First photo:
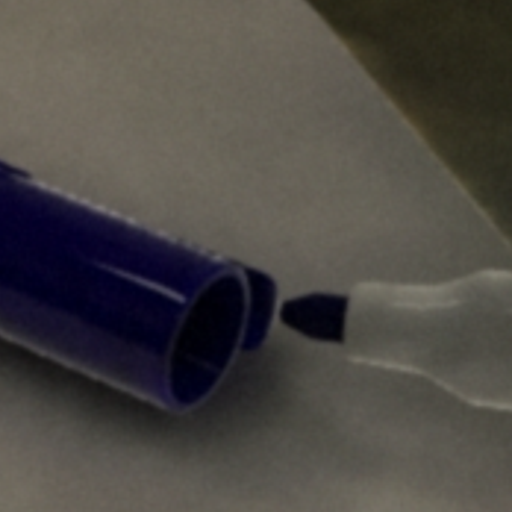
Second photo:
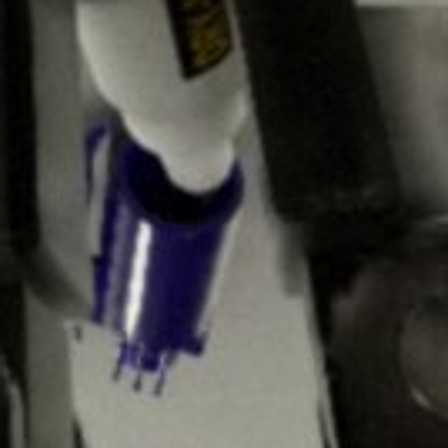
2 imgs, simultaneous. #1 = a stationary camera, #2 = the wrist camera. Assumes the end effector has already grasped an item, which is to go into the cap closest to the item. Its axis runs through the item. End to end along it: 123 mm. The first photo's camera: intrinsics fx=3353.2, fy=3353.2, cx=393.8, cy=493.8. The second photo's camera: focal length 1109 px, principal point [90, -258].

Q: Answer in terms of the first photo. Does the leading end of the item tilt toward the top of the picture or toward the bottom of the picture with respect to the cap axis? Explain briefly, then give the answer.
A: Leading end at [278, 311]
20 mm back along its center line: [485, 337]
If it were straight, that would be at [463, 388]
The difference has a component of 56.4 px toward the top of the picture
At about 10.94 px/mm, that's 56.4 / 10.94 = 5.2 mm
Its back end leans asin(5.2 / 20) = 15° that way, so its leading end points toward the bottom of the picture
Answer: down
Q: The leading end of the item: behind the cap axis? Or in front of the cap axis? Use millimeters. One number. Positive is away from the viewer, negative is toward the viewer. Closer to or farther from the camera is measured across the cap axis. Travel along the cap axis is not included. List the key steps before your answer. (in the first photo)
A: The first photo: leading end at [278, 311], cap at [207, 339]
The second photo: leading end at [206, 192], cap at [180, 174]
Let g be the gap along the axis, d the offset away from the first photo's camera, and s the offset downward in the first photo
s ≈ -5.1 mm
In the first photo it looks 5.0 mm out along the axis: 0.91 g + 0.42 d = 5.0
In the second photo it looks 3.1 mm across the axis (right is positive): -0.89 d + 0.46 s = 3.1
Solving: g = 8.3 mm, d = -6.1 mm
Answer: -6.1
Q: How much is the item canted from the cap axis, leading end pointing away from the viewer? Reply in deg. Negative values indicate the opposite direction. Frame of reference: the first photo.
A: -7
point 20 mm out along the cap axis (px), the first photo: [385, 415]
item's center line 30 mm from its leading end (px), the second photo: [169, 38]
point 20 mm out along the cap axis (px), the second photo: [202, 64]
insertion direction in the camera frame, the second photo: [-0.07, 0.82, 0.57]
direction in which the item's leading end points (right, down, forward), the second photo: [0.18, 0.73, 0.65]
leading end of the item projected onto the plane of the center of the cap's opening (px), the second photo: [196, 236]
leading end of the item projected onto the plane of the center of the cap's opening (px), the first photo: [203, 279]
